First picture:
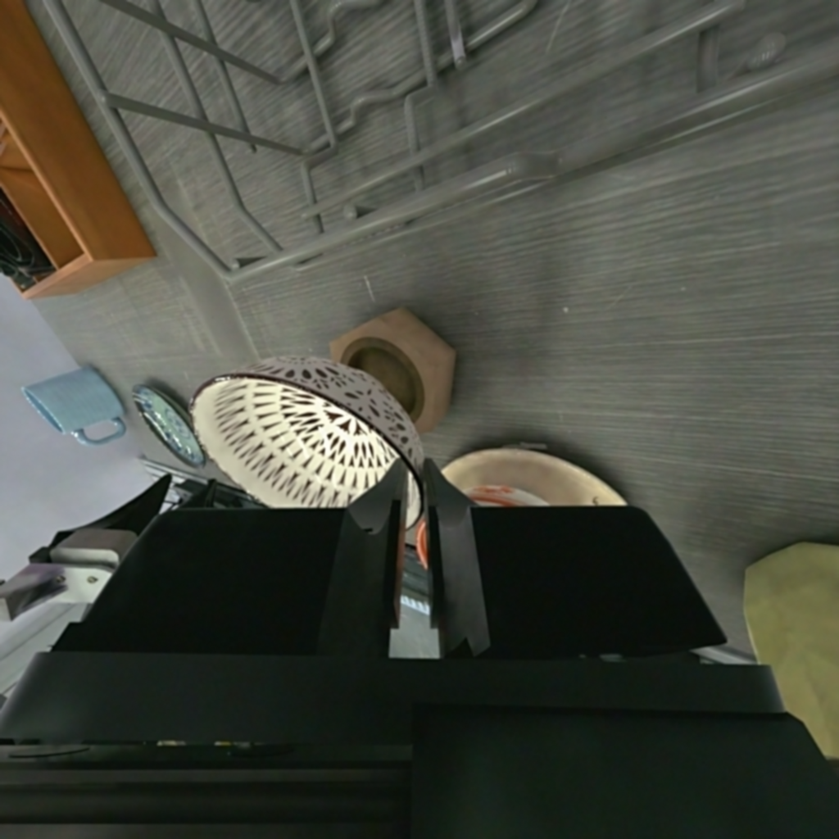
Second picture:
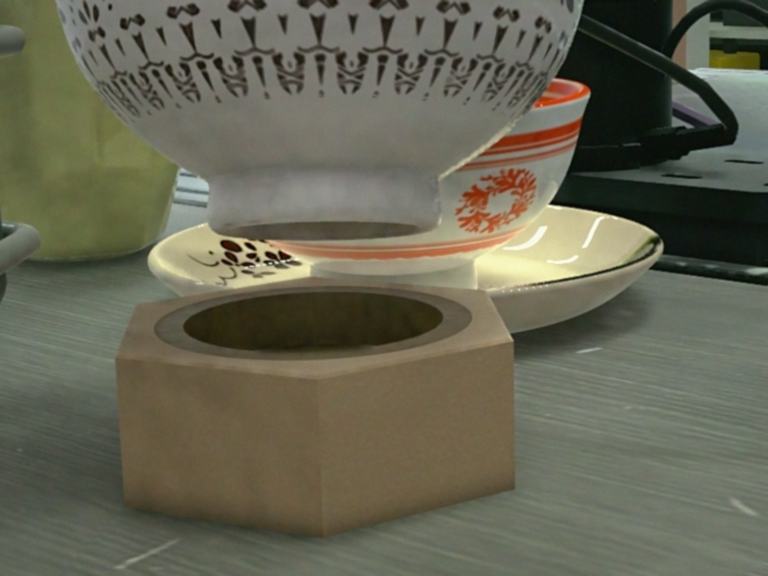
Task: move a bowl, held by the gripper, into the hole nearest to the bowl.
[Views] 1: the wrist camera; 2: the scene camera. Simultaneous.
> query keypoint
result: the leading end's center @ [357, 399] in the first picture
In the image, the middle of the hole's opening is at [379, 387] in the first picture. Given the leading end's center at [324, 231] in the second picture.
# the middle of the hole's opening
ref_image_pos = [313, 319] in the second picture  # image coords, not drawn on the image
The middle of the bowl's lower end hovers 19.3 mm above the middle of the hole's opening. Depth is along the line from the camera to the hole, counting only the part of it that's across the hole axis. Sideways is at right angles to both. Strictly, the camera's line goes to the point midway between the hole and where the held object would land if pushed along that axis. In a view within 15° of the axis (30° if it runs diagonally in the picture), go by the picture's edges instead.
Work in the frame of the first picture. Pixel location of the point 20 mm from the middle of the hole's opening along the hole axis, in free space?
[361, 400]

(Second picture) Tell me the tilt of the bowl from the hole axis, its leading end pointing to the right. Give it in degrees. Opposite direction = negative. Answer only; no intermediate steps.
-1.5

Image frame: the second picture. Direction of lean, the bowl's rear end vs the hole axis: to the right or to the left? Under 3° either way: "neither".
neither

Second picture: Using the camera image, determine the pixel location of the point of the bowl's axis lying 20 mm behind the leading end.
[323, 136]

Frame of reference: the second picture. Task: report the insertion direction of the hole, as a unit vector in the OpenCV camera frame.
[0.03, 0.98, 0.21]

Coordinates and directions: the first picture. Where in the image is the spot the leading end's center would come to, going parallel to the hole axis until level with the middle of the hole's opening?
[374, 387]

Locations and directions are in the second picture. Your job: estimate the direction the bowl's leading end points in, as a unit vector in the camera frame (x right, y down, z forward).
[0.01, 1.00, -0.06]

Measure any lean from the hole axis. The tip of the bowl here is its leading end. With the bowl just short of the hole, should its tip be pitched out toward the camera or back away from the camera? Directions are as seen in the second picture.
Back away from the camera

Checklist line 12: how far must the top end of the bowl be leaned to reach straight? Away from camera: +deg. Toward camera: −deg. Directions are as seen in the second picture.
-15.5°

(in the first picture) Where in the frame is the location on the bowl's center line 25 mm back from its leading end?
[339, 426]

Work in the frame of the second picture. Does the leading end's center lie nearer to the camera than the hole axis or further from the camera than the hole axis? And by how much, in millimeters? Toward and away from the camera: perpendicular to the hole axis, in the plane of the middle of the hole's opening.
nearer, 2.7 mm

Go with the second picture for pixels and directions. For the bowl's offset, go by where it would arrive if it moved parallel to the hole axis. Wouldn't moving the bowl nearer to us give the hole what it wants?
No

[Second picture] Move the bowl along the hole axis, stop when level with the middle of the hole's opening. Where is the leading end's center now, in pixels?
[327, 322]

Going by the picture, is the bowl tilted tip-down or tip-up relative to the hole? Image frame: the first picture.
tip-up

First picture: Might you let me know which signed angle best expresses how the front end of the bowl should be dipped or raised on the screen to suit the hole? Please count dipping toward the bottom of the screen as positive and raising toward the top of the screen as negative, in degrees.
+15.2°
